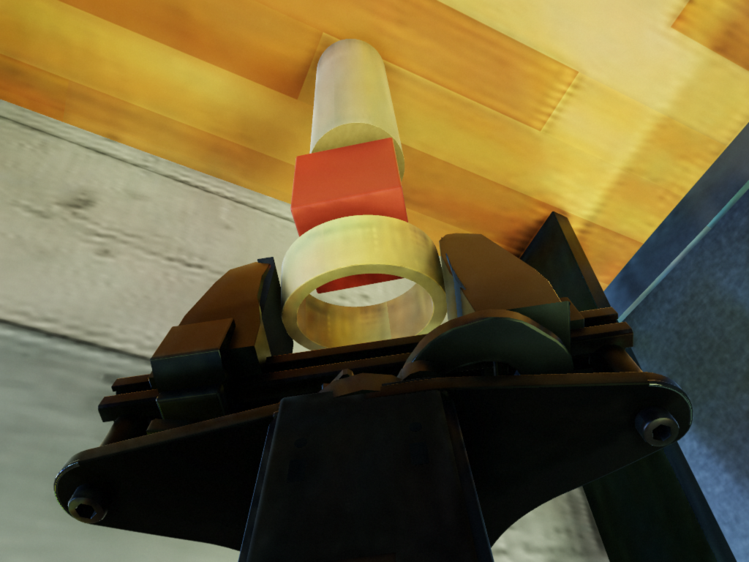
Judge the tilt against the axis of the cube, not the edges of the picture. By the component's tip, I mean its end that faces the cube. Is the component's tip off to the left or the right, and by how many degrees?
The left, 2°
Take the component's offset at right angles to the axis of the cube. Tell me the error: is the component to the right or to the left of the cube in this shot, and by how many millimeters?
To the right, 1 millimeter
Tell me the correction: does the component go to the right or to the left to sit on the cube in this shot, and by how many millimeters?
To the left, 1 millimeter
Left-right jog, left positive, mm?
1 mm
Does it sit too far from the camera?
Yes.
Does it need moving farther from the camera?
No.
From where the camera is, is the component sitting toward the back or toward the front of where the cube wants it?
back
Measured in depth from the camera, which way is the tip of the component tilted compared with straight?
Toward the camera
